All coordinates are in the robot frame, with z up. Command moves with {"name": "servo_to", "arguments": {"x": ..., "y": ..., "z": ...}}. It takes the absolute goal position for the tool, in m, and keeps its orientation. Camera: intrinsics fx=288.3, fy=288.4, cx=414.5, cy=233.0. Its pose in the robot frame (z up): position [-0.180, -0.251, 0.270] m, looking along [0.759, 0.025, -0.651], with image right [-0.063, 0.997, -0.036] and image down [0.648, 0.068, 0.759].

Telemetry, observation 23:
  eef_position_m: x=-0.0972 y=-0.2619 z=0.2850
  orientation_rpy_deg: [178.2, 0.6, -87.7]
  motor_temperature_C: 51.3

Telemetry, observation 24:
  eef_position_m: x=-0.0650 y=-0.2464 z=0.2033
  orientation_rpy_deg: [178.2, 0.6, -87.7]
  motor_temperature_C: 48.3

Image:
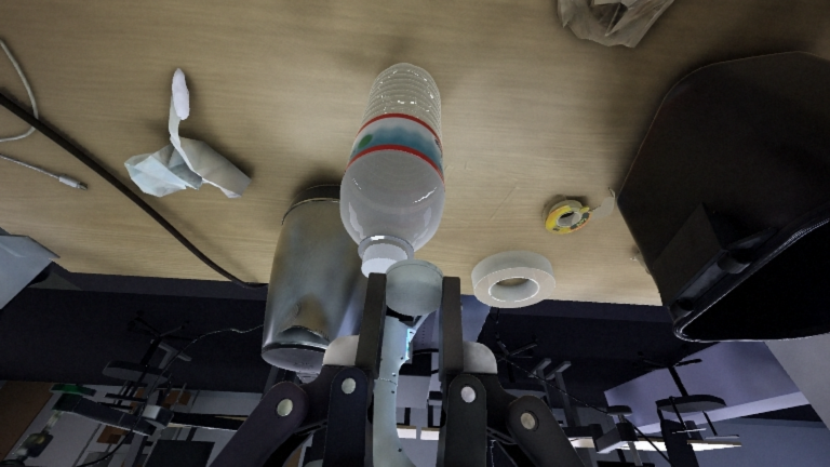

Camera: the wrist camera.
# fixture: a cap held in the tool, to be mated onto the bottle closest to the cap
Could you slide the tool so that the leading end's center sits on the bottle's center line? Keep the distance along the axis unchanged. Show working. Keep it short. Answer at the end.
Now at x=-0.0650 y=-0.2464 z=0.2033
Move by x=0.0052 y=-0.0151 z=0.0000
x: -0.0650 + 0.0052 = -0.0598
y: -0.2464 - 0.0151 = -0.2615
z: 0.2033 + 0.0000 = 0.2033
So: {"name": "servo_to", "arguments": {"x": -0.0598, "y": -0.2615, "z": 0.2033}}

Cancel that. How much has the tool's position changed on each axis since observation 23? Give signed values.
x=0.0322 y=0.0155 z=-0.0817

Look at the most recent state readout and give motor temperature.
48.3 C

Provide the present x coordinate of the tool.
-0.0650

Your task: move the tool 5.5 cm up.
{"name": "servo_to", "arguments": {"x": -0.0650, "y": -0.2464, "z": 0.2583}}
